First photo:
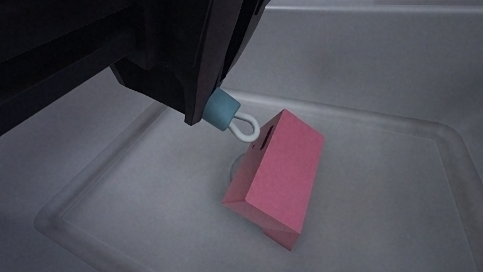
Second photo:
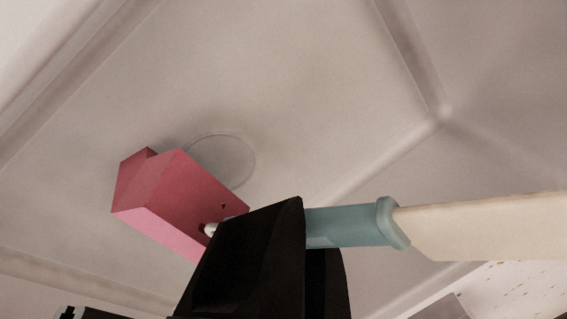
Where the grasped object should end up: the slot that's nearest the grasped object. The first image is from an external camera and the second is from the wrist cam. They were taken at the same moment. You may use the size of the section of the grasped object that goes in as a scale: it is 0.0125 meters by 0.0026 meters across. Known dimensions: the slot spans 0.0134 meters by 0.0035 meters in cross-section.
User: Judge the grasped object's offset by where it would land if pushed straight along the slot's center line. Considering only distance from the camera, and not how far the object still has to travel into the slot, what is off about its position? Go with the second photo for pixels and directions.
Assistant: It is too close to the camera
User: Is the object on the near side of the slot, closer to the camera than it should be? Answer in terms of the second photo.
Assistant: Yes
